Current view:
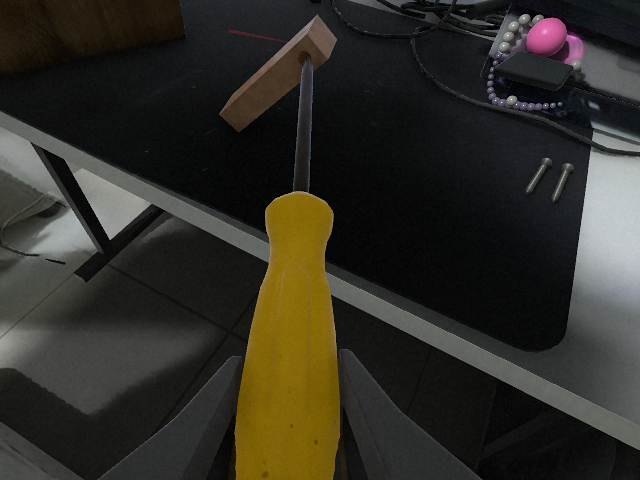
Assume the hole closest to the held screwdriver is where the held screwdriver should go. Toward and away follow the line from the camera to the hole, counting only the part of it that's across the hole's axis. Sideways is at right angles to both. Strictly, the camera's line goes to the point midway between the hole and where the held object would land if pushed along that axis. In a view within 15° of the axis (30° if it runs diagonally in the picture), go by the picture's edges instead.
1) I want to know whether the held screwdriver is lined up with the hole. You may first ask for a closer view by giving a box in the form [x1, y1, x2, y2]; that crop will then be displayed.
[240, 10, 340, 110]
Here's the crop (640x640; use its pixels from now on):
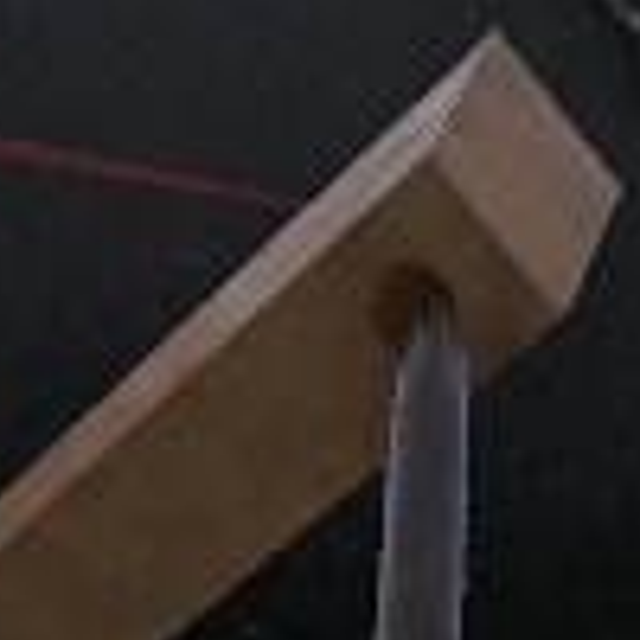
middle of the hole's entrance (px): [412, 310]
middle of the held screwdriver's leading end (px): [436, 307]
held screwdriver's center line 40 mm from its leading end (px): [420, 579]
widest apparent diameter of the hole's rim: 103 px
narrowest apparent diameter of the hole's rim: 88 px
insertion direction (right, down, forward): [0.22, -0.75, 0.62]
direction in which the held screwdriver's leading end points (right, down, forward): [0.01, -0.79, 0.61]
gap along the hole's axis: 2 mm
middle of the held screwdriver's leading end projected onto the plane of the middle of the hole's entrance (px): [443, 294]
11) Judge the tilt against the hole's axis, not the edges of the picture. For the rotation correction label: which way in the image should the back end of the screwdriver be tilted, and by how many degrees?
Left, 11°
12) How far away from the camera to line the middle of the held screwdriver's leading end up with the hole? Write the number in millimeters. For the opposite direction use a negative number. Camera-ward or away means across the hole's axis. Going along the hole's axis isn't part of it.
3
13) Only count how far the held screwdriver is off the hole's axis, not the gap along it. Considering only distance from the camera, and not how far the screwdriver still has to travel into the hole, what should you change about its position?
Move it farther from the camera
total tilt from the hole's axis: 12°
